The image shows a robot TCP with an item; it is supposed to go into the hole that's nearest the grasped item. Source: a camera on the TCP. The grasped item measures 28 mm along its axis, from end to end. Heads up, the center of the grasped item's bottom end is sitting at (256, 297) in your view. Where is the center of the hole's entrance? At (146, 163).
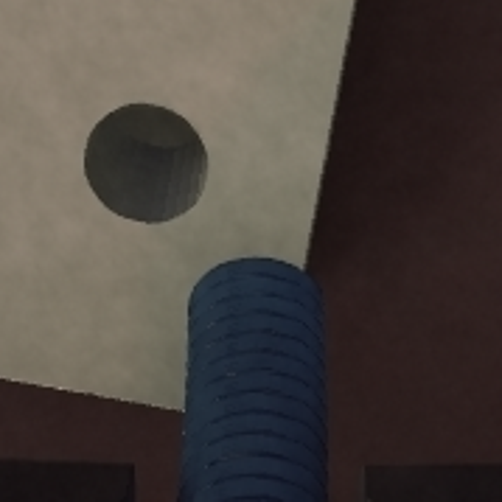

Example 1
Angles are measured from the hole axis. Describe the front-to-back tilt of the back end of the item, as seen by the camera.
Leaning away from the camera
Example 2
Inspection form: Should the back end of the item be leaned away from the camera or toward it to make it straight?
The back end should be leaned 24° toward the camera.
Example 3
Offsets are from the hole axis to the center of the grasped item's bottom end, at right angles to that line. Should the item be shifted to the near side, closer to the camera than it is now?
No
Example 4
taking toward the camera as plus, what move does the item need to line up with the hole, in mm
-3.3 mm
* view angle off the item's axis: 48°
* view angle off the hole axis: 21°
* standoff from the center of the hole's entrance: 27.8 mm
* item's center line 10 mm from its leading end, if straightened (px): (253, 379)
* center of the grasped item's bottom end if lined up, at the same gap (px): (107, 330)
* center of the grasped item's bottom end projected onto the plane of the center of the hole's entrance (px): (262, 137)
